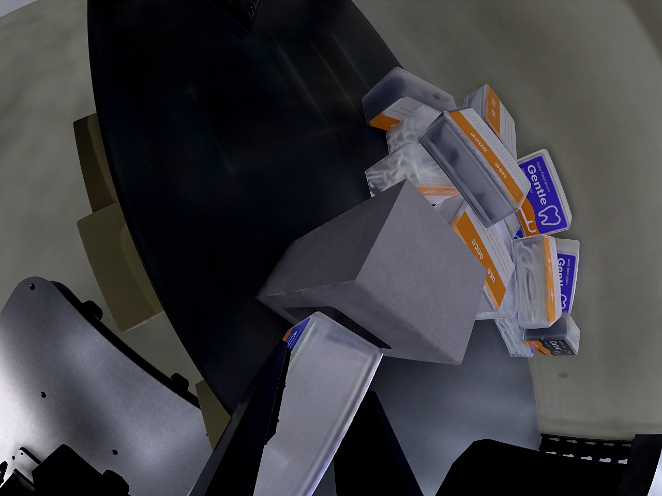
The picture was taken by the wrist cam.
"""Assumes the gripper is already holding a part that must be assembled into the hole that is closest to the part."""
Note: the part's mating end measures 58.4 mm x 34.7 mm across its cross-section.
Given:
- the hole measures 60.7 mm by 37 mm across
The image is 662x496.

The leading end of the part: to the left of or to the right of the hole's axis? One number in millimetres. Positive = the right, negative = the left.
3

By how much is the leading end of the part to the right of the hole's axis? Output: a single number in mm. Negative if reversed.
3

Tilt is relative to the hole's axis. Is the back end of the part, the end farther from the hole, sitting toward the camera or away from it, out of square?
Toward the camera

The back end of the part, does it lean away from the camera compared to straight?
No

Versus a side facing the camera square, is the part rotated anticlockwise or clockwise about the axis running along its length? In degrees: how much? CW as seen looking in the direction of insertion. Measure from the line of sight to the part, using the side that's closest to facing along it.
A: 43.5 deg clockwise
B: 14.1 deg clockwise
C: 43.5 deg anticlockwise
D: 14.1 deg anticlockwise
B

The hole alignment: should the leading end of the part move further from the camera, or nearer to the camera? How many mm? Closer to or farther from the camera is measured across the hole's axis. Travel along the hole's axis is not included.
Unclear from this view: somewhere between 2 mm nearer and 8 mm further. I'd look again from closer, or from another side.

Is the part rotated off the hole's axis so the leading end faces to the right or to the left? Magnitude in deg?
Left, 0.7 deg

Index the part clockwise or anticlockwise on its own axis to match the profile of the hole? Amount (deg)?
Clockwise, 14.0 deg

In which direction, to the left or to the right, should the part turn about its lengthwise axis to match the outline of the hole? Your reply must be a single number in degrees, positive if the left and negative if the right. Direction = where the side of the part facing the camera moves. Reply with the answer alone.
-14.0

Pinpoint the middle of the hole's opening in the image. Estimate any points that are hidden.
(330, 327)

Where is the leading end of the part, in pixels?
(331, 336)

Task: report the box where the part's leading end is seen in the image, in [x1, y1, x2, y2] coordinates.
[291, 308, 384, 354]

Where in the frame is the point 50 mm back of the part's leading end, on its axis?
(281, 426)

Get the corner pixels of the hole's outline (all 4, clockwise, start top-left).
(280, 307), (333, 305), (394, 349), (328, 340)

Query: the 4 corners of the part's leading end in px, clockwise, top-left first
(291, 326), (318, 308), (384, 347), (339, 354)

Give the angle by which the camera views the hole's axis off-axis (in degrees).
77.2 deg

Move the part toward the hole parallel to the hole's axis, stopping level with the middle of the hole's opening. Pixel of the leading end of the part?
(335, 328)

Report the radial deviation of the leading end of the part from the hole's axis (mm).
3 mm
